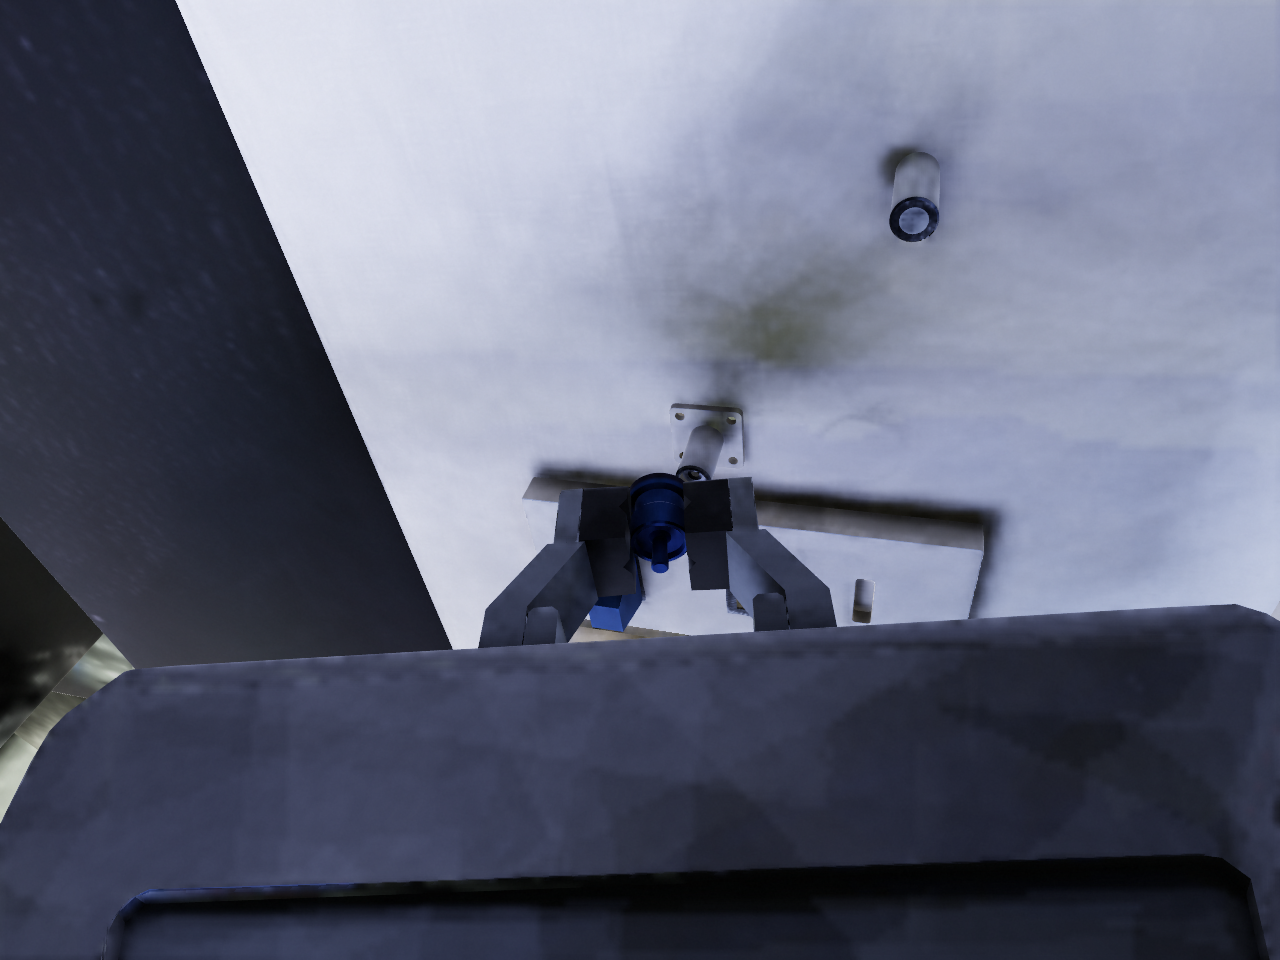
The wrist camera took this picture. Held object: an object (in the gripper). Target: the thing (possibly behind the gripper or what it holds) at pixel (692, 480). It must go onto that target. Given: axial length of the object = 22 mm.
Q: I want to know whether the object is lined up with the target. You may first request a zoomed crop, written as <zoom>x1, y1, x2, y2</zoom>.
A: <zoom>560, 430, 760, 630</zoom>
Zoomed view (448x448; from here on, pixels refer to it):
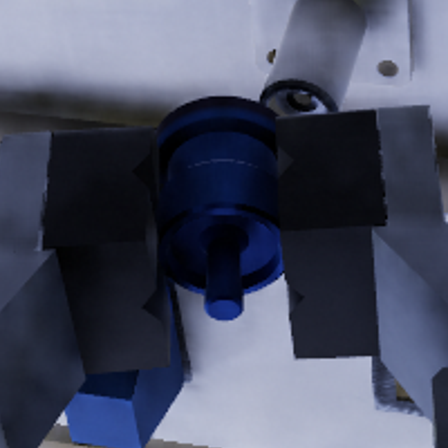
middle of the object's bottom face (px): [222, 144]
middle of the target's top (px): [297, 113]
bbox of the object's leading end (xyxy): [151, 92, 294, 194]
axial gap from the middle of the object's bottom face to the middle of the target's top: 6 mm
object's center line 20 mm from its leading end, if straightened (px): [169, 291]
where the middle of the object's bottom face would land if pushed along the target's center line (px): [238, 102]
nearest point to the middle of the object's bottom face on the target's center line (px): [283, 156]

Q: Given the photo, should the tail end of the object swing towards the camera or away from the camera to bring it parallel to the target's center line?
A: away

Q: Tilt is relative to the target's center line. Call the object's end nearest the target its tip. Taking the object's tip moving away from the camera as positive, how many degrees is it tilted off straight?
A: 4°

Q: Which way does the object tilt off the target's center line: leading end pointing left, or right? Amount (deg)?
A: left, 14°

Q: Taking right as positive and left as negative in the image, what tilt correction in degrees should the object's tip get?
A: 14°

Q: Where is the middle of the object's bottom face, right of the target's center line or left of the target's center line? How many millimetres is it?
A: left, 6 mm

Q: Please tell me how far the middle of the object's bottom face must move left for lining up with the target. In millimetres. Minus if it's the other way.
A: -6
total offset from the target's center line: 6 mm
